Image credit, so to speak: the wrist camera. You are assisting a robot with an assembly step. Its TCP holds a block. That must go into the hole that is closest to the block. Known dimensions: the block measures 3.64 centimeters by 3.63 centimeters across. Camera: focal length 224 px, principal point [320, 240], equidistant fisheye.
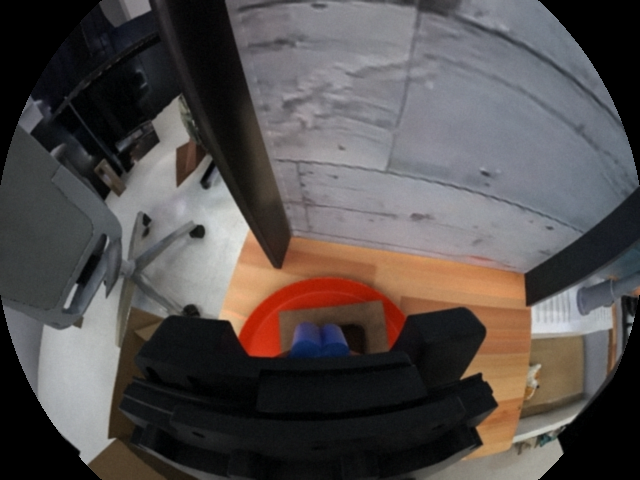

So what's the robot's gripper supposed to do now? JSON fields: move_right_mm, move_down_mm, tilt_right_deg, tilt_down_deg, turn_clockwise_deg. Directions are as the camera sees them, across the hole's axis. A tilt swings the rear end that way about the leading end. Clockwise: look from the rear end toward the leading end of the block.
{"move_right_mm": 21.6, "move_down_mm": 1.7, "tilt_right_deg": -6, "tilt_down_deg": -22, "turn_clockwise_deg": -11}
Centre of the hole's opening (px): [344, 345]
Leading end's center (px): [317, 344]
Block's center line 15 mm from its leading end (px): [318, 352]
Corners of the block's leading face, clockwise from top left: [295, 320], [343, 324], [337, 365], [292, 362]
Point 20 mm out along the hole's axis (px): [345, 346]
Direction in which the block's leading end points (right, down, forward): [-0.04, 0.08, 1.00]
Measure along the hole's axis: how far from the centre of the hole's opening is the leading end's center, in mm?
Hard to tell when looking along the axis: roughly 14 to 34 mm. A side view would help.
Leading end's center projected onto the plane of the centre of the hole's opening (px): [319, 344]
